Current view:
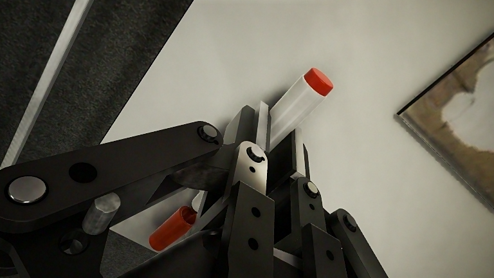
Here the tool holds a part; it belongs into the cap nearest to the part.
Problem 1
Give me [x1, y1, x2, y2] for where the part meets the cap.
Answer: [140, 170, 240, 270]
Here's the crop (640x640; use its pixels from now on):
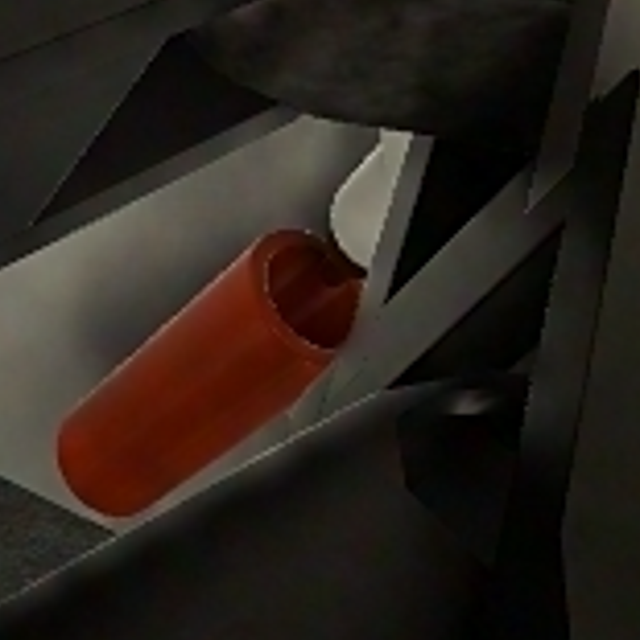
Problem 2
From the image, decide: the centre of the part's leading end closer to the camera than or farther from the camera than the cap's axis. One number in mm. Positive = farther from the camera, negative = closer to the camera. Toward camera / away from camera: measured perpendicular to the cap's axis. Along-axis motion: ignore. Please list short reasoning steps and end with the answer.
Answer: Leading end at (322, 284), cap at (315, 294)
Gap along the axis ≈ 0.3 mm
Pushed straight in, it lands at (320, 286)
Its miss has a component of 9.3 px farther from the camera
Scale that way ≈ 6.22 px/mm
Offset = 9.3 / 6.22 = 1.5 mm
=> +1.5
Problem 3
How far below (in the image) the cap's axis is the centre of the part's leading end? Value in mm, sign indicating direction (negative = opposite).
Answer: -0.4
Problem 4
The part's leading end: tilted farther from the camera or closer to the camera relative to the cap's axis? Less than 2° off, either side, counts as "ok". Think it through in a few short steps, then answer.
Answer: Leading end at (322, 284)
10 mm back along its center line: (367, 238)
If it were straight, that would be at (384, 235)
The difference has a component of 12.7 px closer to the camera
At about 5.94 px/mm, that's 12.7 / 5.94 = 2.1 mm
Its back end leans asin(2.1 / 10) = 12° that way, so its leading end points farther from the camera
=> Farther
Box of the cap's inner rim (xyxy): [268, 244, 359, 346]
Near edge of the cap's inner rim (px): (284, 318)
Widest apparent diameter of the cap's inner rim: 114 px
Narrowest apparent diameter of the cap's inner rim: 75 px
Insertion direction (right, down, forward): [-0.71, 0.61, 0.34]
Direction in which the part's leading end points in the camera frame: [-0.58, 0.63, 0.52]
